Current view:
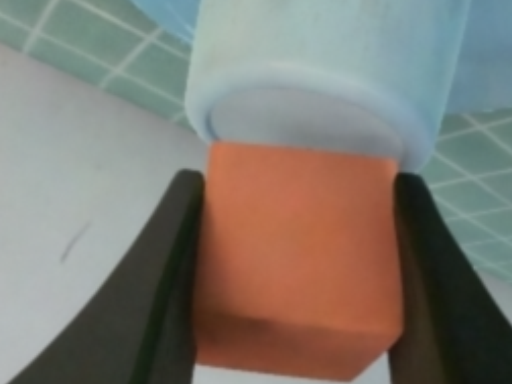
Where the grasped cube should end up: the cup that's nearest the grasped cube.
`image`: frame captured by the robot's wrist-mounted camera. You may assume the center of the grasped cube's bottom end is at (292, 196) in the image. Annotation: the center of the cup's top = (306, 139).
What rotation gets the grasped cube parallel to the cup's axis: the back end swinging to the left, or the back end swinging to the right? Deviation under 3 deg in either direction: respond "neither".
left
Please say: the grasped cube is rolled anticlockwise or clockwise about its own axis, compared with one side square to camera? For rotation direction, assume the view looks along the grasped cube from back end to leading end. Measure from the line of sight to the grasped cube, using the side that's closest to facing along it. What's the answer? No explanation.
clockwise
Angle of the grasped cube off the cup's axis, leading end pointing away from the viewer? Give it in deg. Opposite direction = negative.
10
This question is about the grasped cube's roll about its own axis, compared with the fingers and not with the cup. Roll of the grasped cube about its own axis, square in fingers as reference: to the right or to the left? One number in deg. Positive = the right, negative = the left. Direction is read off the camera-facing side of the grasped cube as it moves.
6
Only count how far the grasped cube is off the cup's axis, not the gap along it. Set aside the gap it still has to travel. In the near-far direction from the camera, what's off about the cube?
It's too near the camera.
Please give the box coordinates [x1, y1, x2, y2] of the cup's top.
[184, 68, 430, 190]
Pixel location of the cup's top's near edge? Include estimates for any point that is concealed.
(320, 74)
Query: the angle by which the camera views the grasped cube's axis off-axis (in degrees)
60 deg
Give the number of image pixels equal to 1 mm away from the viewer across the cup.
2.0
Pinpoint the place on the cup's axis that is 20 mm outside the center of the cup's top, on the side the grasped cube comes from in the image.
(288, 223)
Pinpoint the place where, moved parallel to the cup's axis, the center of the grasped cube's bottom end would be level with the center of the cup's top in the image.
(306, 131)
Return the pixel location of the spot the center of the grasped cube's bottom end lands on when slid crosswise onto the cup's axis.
(292, 202)
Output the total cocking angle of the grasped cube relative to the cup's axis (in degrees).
13 deg
